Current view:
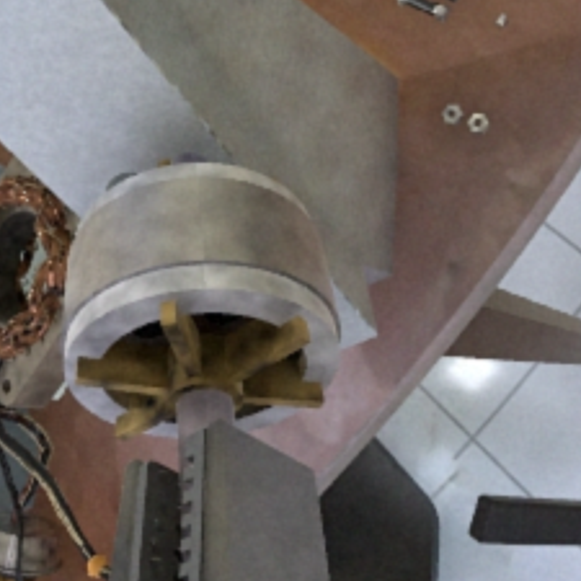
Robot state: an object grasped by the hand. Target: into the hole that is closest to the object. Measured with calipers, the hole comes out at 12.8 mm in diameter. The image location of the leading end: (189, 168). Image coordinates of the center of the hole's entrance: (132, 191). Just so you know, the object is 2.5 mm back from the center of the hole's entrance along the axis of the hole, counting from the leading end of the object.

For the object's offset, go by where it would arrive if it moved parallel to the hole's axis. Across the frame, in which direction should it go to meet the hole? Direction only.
left
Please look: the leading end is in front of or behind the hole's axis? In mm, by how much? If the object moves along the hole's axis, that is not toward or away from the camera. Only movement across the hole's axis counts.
10 mm in front
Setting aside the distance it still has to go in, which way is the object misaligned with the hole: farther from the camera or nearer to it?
Nearer
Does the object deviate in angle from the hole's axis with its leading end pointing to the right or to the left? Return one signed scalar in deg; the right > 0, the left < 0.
-2.1
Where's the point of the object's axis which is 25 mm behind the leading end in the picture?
(194, 246)
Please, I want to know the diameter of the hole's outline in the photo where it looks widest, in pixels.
53
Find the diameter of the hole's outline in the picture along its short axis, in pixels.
38
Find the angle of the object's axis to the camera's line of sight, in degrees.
41.3
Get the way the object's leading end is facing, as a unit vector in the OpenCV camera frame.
[-0.04, -0.64, 0.77]
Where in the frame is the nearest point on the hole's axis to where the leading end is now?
(131, 198)
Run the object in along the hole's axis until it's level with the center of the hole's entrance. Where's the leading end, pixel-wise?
(189, 162)
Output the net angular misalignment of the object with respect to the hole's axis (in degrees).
2.1
